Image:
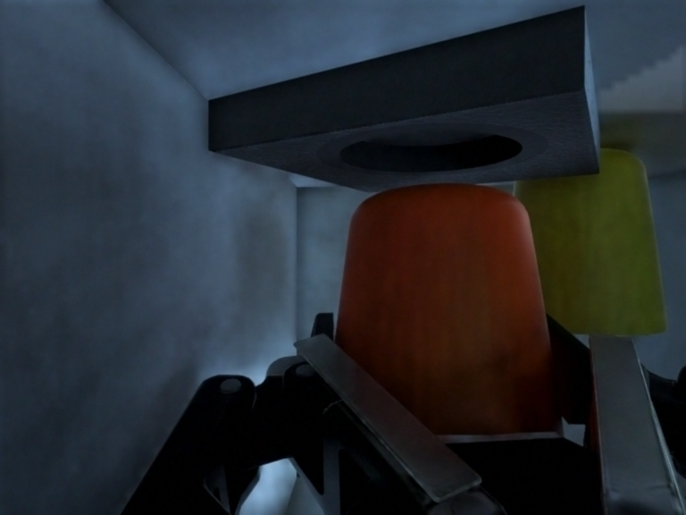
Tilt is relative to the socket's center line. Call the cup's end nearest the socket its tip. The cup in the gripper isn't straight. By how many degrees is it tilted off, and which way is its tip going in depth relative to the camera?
5°, tip away from the camera
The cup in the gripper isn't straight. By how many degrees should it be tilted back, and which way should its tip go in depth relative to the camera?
5°, tip toward the camera
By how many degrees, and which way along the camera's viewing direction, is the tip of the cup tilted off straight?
5° away from the camera
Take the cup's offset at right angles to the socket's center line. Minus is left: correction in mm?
-2.9 mm
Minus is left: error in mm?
2.9 mm
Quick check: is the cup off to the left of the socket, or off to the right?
It's off to the right.
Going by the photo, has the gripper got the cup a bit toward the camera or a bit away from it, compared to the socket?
A bit away from the camera, 3.5 mm.
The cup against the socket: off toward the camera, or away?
away
